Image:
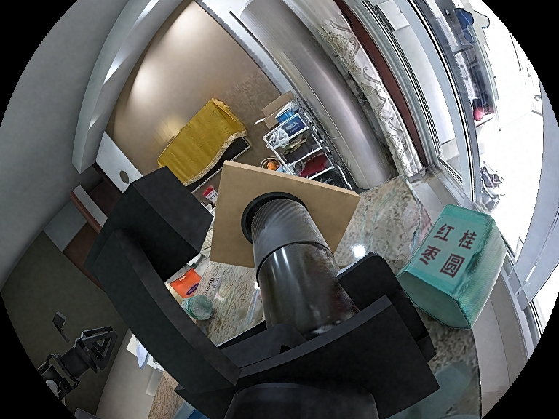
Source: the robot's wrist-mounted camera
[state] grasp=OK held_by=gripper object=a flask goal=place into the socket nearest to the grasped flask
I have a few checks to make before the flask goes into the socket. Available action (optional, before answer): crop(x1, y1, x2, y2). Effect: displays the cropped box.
crop(180, 120, 430, 370)
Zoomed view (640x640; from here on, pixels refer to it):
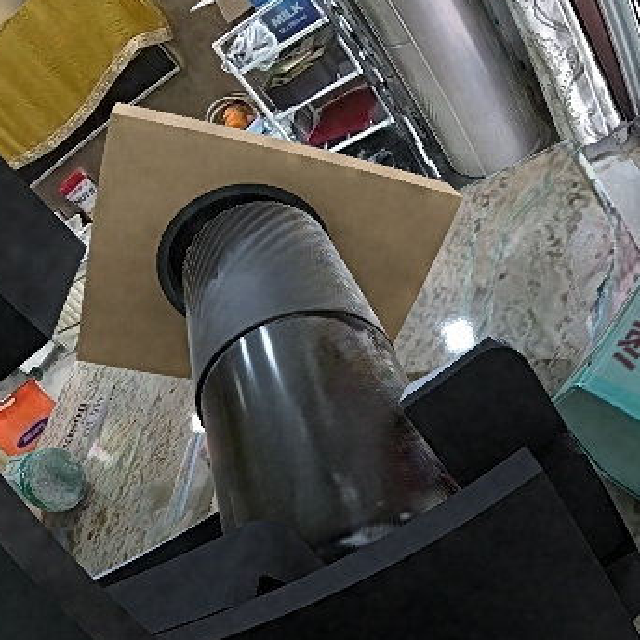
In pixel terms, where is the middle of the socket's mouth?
(245, 265)
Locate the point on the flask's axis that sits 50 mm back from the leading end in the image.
(278, 328)
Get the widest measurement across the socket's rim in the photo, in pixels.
155 px
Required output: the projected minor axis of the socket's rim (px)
131 px
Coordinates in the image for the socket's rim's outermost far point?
(258, 325)
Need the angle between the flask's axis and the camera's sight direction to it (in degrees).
31°
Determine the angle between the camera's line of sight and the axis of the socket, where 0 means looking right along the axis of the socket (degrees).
32°
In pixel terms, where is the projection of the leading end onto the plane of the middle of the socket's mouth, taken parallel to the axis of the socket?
(257, 261)
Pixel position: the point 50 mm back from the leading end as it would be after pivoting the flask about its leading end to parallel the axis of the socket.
(273, 333)
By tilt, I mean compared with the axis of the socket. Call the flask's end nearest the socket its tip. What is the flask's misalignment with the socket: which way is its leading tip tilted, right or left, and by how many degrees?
Left, 3 degrees
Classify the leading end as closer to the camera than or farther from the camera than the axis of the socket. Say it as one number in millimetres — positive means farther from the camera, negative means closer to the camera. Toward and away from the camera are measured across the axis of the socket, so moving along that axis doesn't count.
-1
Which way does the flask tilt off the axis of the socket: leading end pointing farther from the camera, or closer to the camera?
farther
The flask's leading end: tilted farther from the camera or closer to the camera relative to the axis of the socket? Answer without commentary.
farther
